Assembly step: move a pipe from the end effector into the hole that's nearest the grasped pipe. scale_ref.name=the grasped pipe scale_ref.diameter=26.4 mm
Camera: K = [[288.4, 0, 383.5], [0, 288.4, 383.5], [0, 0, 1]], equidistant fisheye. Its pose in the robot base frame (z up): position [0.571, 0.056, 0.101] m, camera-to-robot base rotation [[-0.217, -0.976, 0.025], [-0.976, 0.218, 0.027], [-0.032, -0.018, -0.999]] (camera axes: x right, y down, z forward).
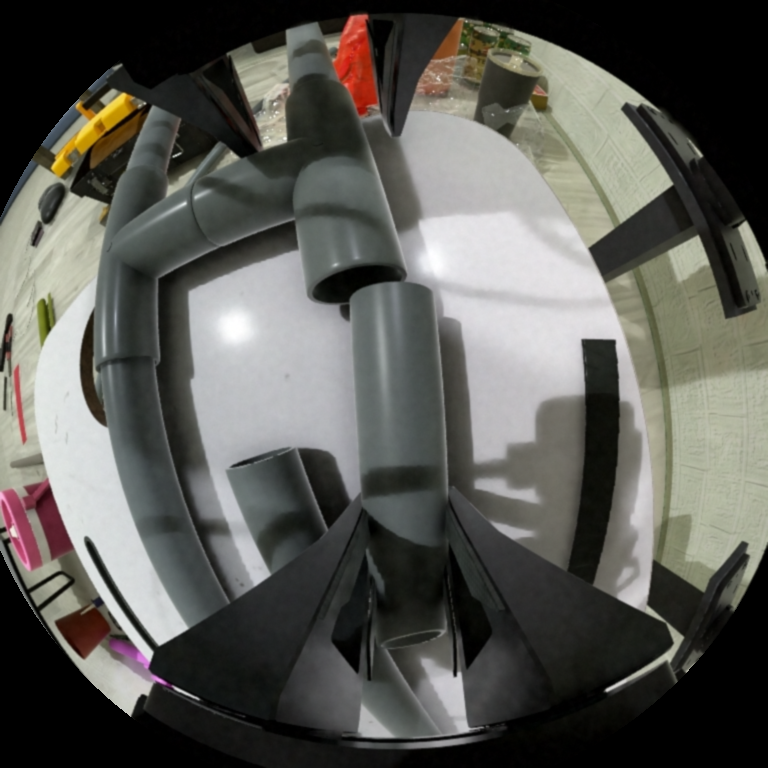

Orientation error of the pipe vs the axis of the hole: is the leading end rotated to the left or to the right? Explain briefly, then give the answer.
Leading end at (391, 298)
50 mm back along its center line: (402, 460)
If it were straight, that would be at (427, 455)
The difference has a component of 25.3 px to the left
At about 3.29 px/mm, that's 25.3 / 3.29 = 7.7 mm
Its back end leans asin(7.7 / 50) = 9° that way, so its leading end points to the right
Answer: Right

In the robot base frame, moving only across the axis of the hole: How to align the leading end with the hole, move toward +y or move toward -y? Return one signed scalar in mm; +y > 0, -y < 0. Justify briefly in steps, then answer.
Move to the right ≈ -9.6 mm, along [0.00, -1.00, 0.01]
Move further from the camera ≈ -2.4 mm, along [0.00, -0.01, -1.00]
y: -9.6 × -1.0 + -2.4 × -0.01 = 9.6 mm
Answer: 9.6

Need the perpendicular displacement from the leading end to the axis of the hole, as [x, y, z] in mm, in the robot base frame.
[0.0, 9.6, 2.3]

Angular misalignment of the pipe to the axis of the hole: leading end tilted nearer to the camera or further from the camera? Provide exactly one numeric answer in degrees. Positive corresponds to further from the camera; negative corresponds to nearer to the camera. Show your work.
If it were straight, the pipe would be seen about 73° from end-on
It's seen about 69° from end-on
Its back end leans 73 - 69 = 4° nearer to the camera, so its leading end points further from the camera
Answer: 4

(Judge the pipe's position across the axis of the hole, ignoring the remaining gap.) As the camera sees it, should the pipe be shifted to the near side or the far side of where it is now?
the near side

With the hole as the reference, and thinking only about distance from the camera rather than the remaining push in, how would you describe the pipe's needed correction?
Closer to the camera

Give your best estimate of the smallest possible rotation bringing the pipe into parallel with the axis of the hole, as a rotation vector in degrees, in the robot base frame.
[0, -3, 9]

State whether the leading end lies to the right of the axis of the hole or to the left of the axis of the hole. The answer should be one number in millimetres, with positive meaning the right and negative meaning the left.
9.6
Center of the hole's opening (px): (357, 285)
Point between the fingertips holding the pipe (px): (405, 505)
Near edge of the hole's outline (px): (350, 268)
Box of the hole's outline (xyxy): [313, 265, 400, 302]
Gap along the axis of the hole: 5.8 mm
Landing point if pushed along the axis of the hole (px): (387, 281)
